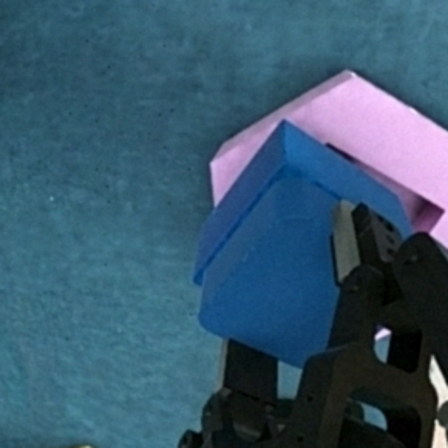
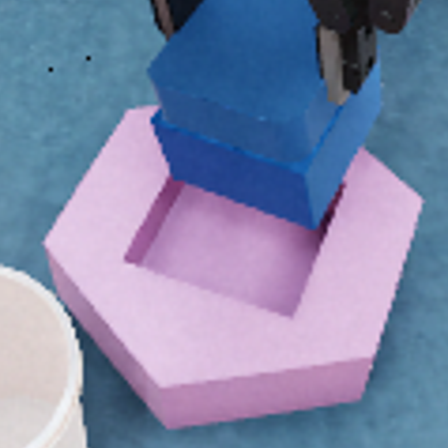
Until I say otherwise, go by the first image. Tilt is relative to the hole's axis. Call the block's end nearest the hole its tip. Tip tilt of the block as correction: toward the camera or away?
As correction, the tip should be tilted 12.0° away from the camera.

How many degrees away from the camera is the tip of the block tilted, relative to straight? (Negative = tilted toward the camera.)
-12.0°

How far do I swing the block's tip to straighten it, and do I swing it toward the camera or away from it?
12.0°, away from the camera

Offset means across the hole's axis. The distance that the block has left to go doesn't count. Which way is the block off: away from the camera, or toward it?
toward

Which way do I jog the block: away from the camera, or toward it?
away

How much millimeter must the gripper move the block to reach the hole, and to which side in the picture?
23.4 mm to the right

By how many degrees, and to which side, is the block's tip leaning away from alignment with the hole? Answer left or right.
1.7 degrees, left

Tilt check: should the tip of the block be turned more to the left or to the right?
right

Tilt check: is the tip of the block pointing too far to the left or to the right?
left

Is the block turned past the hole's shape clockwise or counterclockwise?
clockwise

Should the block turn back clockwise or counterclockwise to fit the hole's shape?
counterclockwise

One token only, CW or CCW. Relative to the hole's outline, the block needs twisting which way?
CCW
